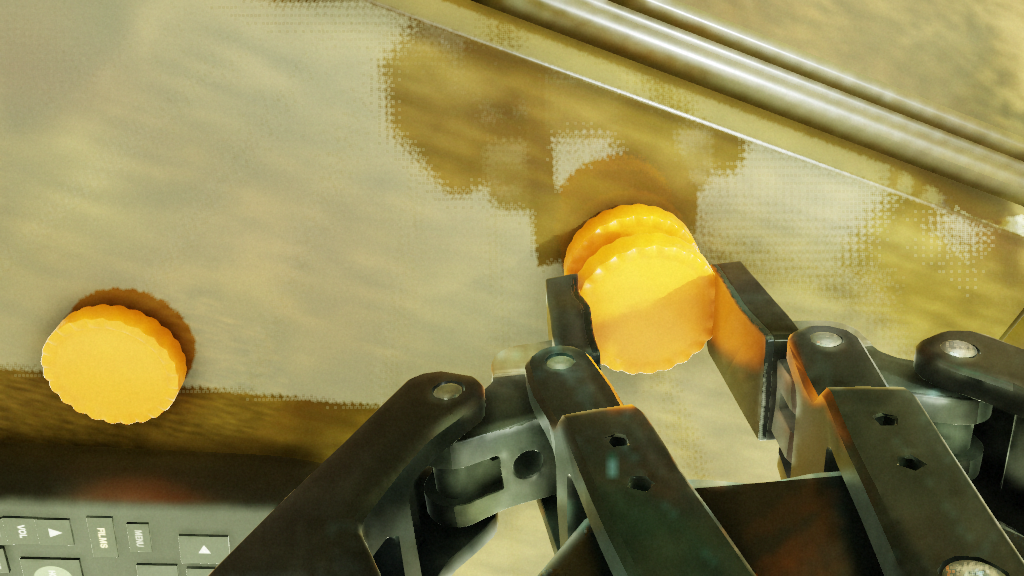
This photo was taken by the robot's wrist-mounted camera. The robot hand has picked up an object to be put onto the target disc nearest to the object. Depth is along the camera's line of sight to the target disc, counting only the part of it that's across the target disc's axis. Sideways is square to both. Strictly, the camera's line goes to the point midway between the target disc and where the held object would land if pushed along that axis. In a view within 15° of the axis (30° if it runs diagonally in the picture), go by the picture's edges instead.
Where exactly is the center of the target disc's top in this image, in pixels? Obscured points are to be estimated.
(634, 278)

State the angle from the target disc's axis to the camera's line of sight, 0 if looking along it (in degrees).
32 degrees

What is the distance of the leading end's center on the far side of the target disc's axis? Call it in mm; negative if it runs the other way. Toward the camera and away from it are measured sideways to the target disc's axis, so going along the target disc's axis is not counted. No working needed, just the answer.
-1.7

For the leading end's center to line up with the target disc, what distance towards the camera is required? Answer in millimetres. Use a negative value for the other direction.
-1.7

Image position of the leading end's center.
(642, 297)

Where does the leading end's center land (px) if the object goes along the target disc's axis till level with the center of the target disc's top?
(633, 272)

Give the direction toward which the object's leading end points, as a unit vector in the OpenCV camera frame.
[-0.05, -0.49, 0.87]

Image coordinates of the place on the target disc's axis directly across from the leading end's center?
(643, 303)

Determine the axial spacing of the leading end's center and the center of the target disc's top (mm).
11.1 mm
